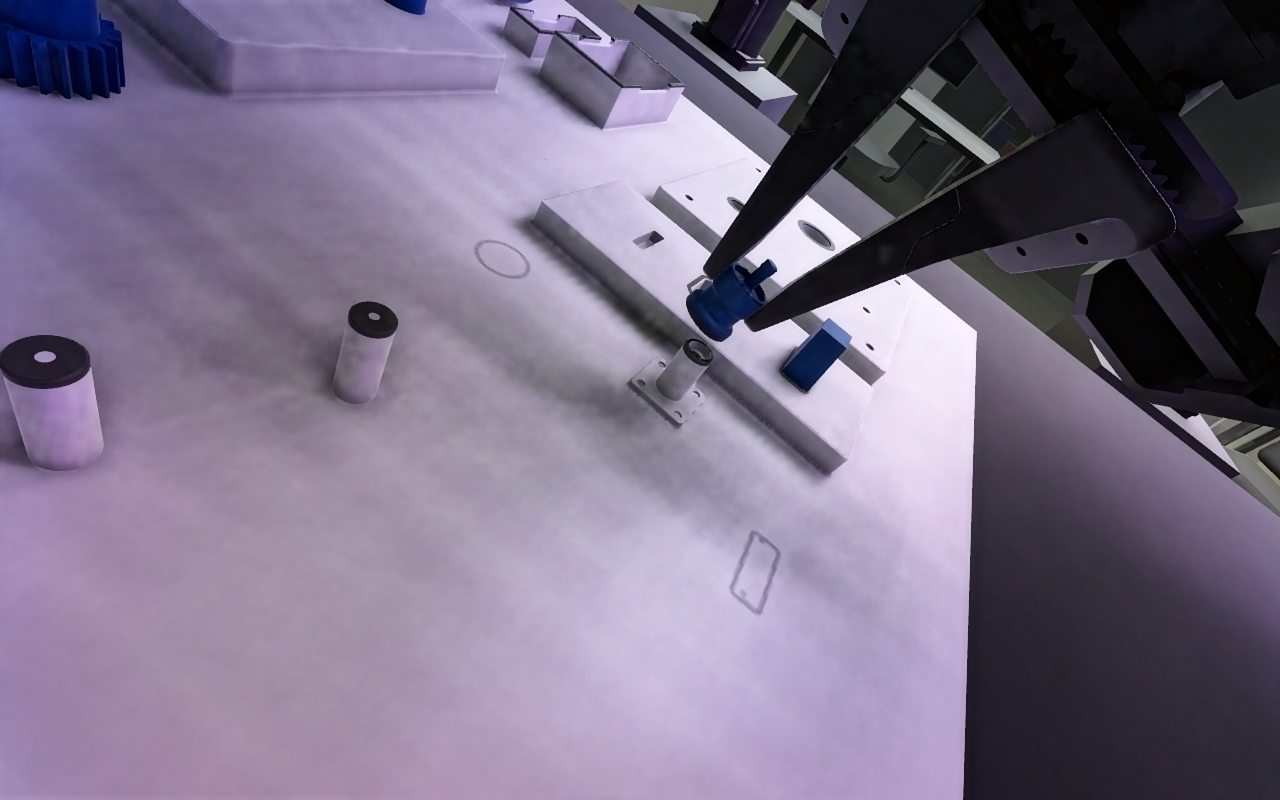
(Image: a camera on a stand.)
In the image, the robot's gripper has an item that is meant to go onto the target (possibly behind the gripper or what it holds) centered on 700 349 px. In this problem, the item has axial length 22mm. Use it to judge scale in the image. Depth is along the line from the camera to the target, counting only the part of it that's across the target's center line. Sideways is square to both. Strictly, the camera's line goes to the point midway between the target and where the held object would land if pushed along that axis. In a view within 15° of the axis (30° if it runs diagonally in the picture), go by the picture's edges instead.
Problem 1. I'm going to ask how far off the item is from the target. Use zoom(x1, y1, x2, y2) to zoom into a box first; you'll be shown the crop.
zoom(620, 200, 830, 410)
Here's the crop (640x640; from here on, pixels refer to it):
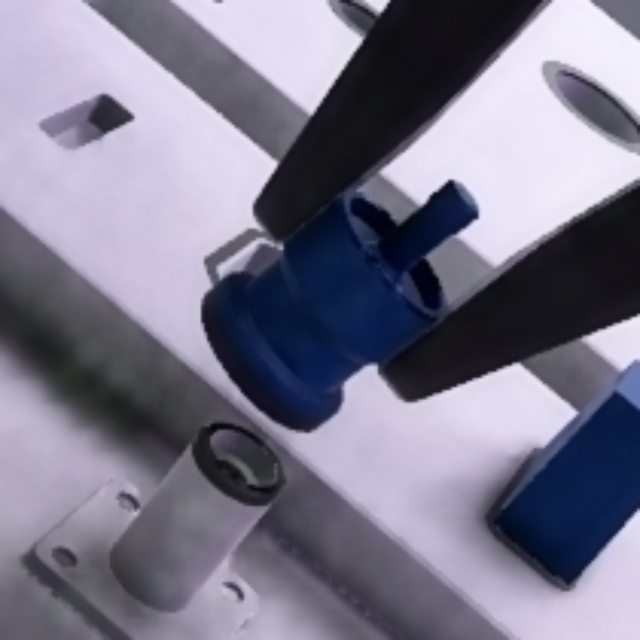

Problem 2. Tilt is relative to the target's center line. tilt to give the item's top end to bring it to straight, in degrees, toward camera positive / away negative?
+6.8°

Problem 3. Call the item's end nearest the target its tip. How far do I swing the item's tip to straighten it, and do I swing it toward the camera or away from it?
6.8°, away from the camera

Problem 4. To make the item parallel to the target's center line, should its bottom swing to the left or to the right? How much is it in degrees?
13.2 degrees right

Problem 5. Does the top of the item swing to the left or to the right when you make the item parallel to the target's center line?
left

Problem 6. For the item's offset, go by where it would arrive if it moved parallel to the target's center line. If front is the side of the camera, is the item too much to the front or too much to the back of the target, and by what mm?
Too much to the back, 7.2 mm.

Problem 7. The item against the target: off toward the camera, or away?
away

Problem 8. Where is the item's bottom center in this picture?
(258, 363)

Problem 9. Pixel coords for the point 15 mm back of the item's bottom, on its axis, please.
(398, 251)

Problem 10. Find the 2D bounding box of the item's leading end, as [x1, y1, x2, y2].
[197, 292, 316, 436]

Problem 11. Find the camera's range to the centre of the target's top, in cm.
14.6 cm

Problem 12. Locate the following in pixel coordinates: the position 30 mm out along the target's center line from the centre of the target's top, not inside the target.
(470, 170)

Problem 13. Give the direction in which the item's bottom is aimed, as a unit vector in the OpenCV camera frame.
[-0.68, 0.52, 0.51]

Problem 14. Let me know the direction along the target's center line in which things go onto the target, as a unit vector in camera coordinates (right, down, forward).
[-0.47, 0.63, 0.62]

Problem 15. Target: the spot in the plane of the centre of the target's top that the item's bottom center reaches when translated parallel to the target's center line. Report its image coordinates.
(234, 394)

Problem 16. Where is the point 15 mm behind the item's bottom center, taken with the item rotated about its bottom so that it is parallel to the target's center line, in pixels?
(361, 227)

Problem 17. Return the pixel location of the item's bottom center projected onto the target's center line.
(268, 426)
